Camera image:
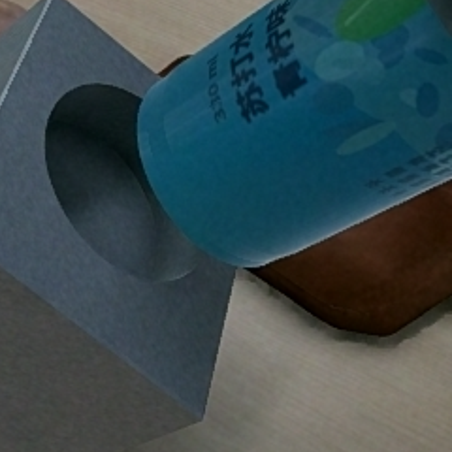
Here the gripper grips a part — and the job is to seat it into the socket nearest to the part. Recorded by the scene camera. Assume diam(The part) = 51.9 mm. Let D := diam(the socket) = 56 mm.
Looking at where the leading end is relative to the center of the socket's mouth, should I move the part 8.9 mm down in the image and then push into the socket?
Not yet. That move goes the wrong way. Move the part 8.9 mm up in the image. Then push it straight in.
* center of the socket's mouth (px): [131, 178]
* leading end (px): [216, 168]
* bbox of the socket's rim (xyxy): [45, 83, 211, 280]
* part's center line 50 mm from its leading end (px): [377, 74]
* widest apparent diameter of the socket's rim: 218 px
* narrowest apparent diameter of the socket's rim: 140 px
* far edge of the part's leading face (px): [265, 137]
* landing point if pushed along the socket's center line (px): [149, 208]
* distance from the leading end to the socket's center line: 8.9 mm
